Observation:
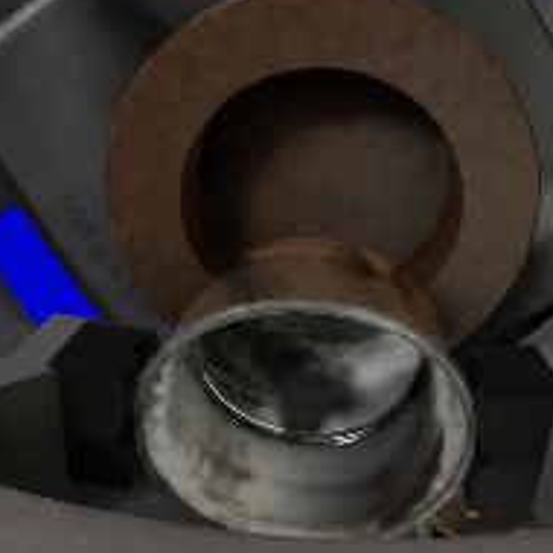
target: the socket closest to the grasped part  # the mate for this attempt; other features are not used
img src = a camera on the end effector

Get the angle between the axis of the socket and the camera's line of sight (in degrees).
22°
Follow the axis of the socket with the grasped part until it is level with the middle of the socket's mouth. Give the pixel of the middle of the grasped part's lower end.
[310, 328]
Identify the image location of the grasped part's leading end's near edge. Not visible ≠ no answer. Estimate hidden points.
[318, 234]
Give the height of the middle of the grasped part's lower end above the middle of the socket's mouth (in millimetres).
5.8 mm
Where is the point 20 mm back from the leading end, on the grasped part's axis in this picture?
[303, 428]
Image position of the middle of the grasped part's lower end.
[309, 347]
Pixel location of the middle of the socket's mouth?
[320, 208]
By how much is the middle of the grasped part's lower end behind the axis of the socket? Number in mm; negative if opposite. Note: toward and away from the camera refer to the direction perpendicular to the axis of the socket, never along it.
21.3
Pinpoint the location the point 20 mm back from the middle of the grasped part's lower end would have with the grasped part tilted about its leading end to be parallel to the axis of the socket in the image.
[301, 431]
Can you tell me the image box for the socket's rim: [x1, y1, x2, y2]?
[179, 68, 463, 328]
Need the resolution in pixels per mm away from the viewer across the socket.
6.2
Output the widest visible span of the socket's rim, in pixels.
285 px
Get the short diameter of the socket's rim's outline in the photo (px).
260 px
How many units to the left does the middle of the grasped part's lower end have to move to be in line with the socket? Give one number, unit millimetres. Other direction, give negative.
0.0
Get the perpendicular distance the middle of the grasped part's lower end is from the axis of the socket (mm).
21.3 mm
